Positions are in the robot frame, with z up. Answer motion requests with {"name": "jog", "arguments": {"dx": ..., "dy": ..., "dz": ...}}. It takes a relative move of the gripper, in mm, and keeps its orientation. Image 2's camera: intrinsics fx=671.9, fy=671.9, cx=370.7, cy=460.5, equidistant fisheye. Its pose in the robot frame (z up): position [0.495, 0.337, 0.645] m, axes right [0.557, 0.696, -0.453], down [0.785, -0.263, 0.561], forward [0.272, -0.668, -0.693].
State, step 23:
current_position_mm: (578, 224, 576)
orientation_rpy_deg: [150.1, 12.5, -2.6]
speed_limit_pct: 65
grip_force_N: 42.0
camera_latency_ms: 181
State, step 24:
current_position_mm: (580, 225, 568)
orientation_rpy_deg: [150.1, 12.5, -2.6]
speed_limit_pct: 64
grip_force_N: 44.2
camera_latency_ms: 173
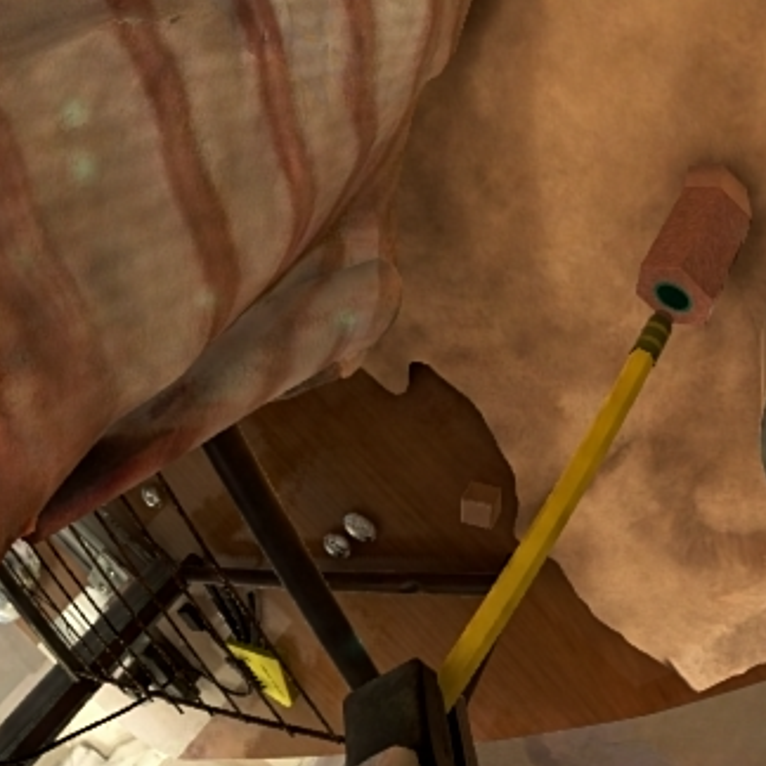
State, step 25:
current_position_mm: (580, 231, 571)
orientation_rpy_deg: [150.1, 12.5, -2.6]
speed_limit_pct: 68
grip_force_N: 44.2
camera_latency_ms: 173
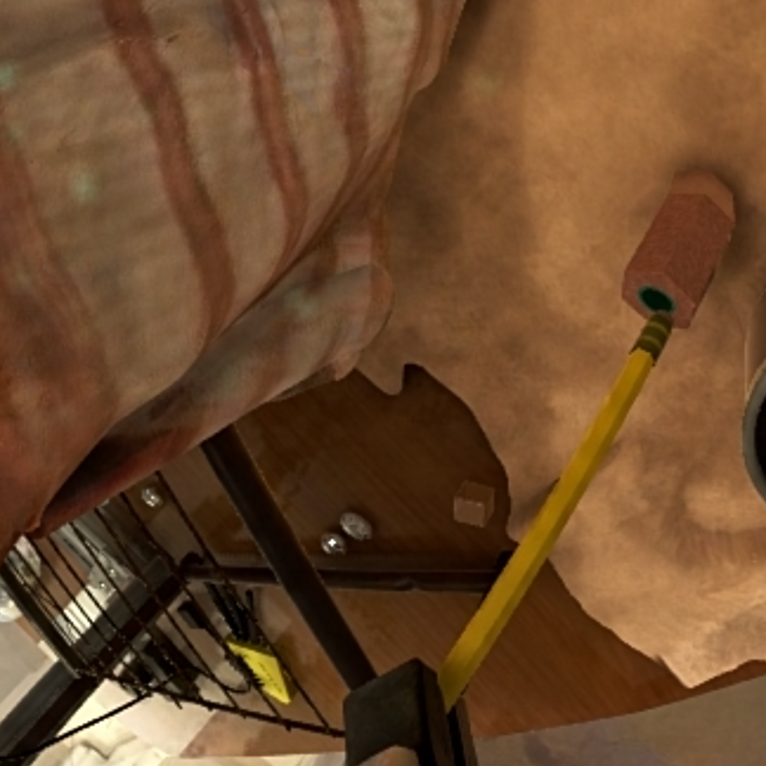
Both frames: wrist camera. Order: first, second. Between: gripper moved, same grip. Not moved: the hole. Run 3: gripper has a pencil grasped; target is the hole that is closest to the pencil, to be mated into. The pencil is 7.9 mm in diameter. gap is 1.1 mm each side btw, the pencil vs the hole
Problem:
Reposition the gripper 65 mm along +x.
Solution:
{"name": "jog", "arguments": {"dx": 65, "dy": 0, "dz": 0}}
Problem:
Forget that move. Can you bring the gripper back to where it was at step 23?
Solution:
{"name": "jog", "arguments": {"dx": -2, "dy": -7, "dz": 5}}
